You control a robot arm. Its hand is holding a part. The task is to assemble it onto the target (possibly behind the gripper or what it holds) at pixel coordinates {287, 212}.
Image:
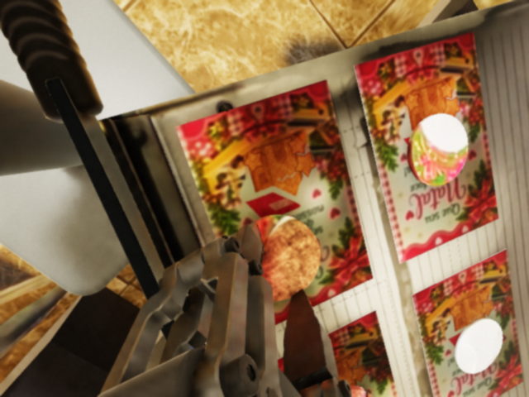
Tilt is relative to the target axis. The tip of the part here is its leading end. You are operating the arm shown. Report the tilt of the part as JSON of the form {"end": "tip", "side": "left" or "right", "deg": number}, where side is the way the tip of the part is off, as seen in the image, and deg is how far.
{"end": "tip", "side": "right", "deg": 7}
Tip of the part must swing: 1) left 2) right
1
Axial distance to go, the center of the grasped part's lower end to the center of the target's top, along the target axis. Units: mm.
20.9 mm
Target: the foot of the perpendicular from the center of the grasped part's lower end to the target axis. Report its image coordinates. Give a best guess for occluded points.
[299, 219]
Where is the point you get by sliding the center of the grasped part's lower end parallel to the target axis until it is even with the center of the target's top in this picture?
[266, 246]
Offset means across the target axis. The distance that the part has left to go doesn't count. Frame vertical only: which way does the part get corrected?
Toward the top
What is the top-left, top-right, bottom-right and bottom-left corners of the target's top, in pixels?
[173, 123], [327, 79], [374, 280], [250, 337]
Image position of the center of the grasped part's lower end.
[275, 257]
